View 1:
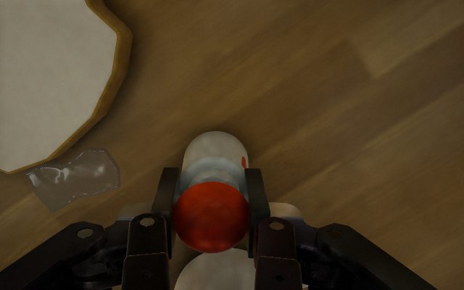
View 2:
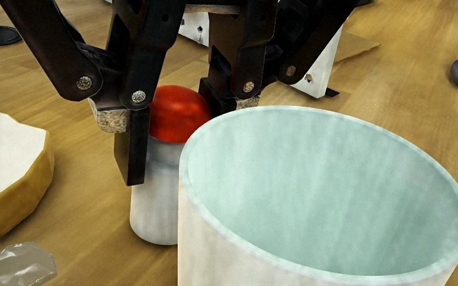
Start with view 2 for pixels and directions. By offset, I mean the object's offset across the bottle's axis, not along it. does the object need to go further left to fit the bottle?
yes

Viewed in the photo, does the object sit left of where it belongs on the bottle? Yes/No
No

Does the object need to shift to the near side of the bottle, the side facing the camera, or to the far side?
far

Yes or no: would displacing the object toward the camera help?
No

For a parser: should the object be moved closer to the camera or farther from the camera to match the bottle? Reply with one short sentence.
It should be moved farther from the camera.

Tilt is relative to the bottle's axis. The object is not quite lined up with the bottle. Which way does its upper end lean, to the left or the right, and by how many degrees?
To the right, 5°

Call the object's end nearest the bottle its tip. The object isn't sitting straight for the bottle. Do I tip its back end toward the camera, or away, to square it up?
Away

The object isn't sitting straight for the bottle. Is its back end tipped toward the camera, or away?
Toward
